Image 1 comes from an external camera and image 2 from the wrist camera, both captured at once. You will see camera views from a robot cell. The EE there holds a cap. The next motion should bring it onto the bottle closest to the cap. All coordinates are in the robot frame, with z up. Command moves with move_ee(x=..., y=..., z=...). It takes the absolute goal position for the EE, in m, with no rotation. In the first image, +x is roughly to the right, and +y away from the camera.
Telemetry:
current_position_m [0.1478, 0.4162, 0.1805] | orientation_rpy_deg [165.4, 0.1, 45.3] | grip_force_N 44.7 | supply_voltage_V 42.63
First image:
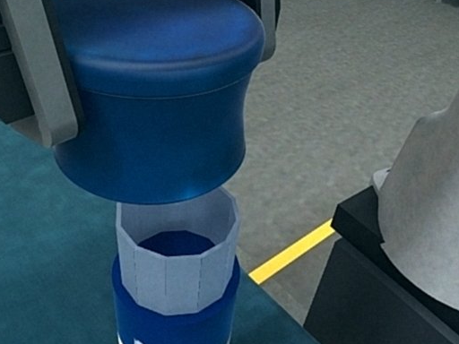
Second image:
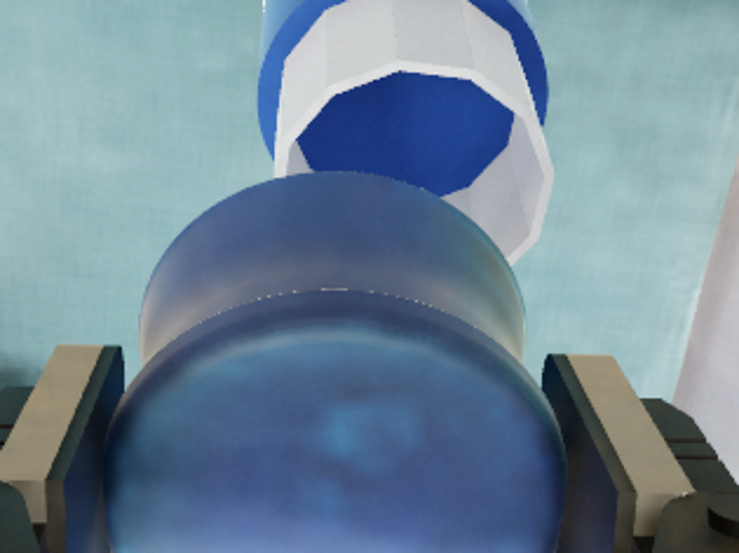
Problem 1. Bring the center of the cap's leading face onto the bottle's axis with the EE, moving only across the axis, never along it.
move_ee(x=0.1541, y=0.4258, z=0.1805)
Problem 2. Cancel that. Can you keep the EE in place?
move_ee(x=0.1478, y=0.4162, z=0.1805)
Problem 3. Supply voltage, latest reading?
42.63 V
